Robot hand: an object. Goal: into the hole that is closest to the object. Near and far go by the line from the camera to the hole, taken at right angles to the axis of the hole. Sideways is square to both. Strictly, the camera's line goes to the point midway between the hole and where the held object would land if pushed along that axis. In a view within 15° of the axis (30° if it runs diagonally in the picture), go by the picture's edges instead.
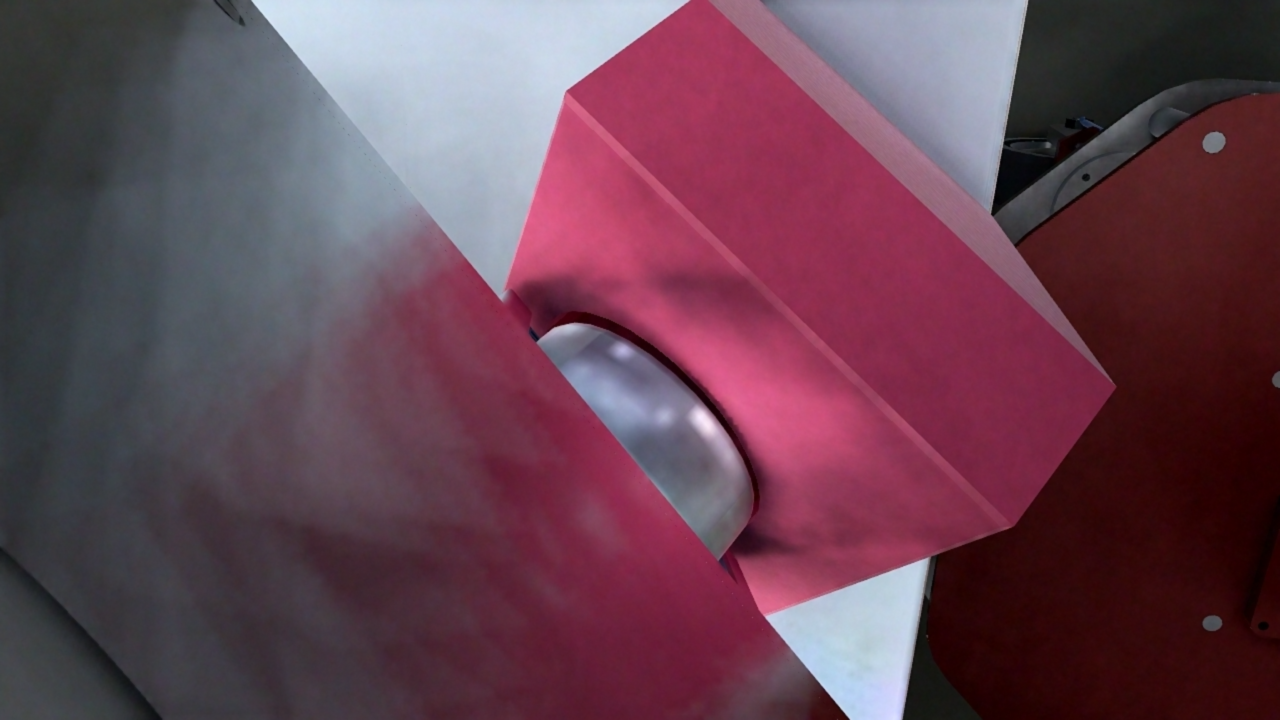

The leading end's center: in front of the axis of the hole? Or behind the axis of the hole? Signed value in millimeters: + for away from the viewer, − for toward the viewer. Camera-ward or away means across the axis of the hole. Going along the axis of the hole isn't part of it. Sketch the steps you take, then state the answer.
Leading end at [649, 425], hole at [647, 424]
Gap along the axis ≈ 1.1 mm
Pushed straight in, it lands at [653, 420]
Its miss has a component of 7.2 px toward the viewer
Scale that way ≈ 2.4 px/mm
Offset = 7.2 / 2.4 = 3.0 mm
So: -3.0
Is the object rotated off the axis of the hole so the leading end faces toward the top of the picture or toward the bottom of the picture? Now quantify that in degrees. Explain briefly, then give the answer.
Leading end at [649, 425]
10 mm back along its center line: [608, 466]
If it were straight, that would be at [608, 465]
The difference has a component of 1.1 px toward the bottom of the picture
At about 6.27 px/mm, that's 1.1 / 6.27 = 0.2 mm
Its rear end leans asin(0.2 / 10) = 1° that way, so its leading end points toward the top of the picture
So: 1 deg up
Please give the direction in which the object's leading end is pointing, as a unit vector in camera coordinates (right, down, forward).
[0.65, -0.63, 0.42]
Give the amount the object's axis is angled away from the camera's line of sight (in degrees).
67
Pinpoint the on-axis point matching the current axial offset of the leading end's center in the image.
[642, 428]
